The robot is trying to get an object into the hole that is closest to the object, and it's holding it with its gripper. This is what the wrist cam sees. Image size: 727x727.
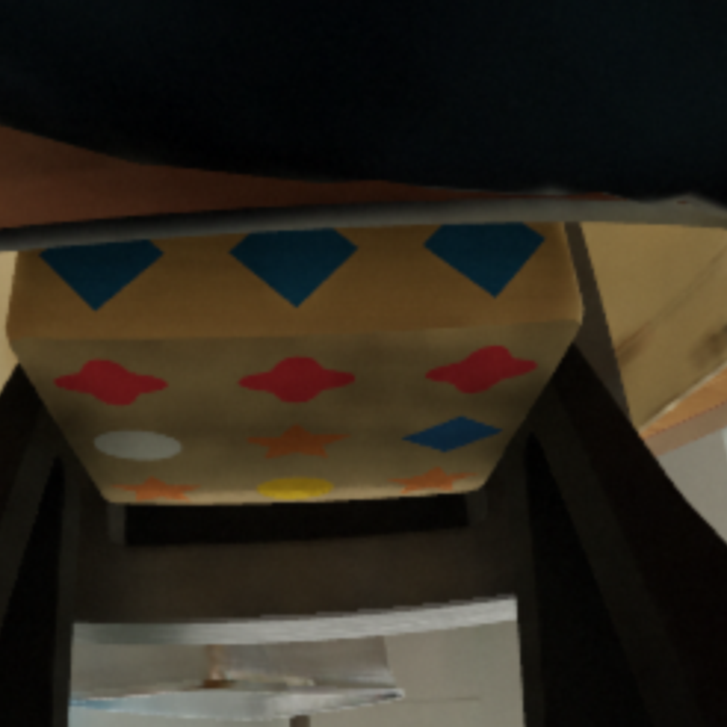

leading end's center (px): (288, 337)
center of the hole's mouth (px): (289, 369)
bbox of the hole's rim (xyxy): [106, 213, 490, 545]
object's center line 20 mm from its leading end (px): (288, 274)
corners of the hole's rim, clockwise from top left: (120, 229), (438, 213), (490, 523), (106, 545)
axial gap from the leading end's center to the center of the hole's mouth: 5.3 mm
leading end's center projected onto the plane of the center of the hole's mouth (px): (288, 352)
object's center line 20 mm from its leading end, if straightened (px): (287, 275)
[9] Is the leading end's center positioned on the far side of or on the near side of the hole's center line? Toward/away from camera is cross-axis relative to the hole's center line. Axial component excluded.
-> far side
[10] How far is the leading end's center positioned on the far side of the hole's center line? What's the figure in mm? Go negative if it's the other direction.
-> 3.1
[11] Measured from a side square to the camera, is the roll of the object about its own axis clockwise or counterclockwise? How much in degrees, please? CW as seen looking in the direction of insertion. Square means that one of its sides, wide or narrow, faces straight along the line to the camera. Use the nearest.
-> 2 degrees counterclockwise
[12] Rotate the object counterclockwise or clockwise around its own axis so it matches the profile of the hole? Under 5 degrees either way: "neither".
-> neither
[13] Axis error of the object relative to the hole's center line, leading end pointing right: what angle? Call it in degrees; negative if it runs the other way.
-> 0
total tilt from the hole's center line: 0 degrees
